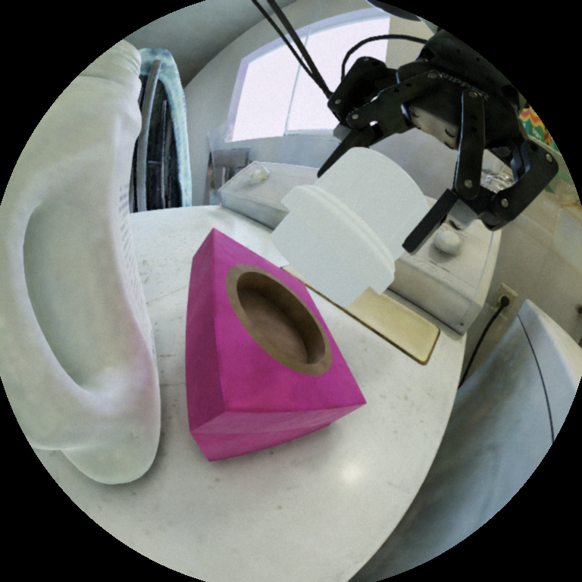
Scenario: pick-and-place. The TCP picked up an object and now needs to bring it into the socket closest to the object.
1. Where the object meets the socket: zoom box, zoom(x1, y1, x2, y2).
zoom(170, 150, 440, 420)
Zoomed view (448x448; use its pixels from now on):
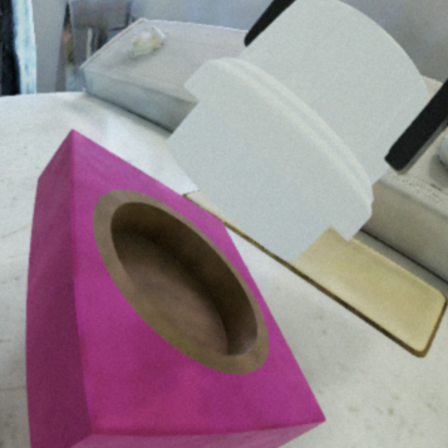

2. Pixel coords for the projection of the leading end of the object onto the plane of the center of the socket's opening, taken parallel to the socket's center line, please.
[187, 242]

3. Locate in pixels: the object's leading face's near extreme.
[217, 207]

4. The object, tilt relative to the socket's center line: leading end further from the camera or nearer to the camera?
nearer

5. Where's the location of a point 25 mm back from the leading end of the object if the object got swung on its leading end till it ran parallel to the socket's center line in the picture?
[286, 144]

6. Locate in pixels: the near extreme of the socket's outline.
[155, 311]

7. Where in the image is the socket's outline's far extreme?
[212, 248]

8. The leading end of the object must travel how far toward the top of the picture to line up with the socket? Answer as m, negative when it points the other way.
-0.0078

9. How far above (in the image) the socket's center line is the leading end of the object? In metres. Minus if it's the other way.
0.0078

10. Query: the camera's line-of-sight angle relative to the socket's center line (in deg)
66 degrees

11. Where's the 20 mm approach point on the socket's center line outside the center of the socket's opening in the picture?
[236, 229]

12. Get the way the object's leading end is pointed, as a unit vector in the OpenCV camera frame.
[-0.66, 0.69, 0.30]

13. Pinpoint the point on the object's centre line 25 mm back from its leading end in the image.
[284, 142]

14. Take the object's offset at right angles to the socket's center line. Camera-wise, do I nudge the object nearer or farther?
nearer

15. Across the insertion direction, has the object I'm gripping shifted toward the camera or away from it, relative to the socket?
It has shifted away from the camera.

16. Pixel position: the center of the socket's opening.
[191, 272]

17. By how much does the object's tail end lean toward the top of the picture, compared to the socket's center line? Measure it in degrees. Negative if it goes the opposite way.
2

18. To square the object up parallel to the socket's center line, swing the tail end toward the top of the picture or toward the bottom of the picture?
down

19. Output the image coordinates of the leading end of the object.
[233, 197]

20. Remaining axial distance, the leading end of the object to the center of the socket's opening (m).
0.0229 m
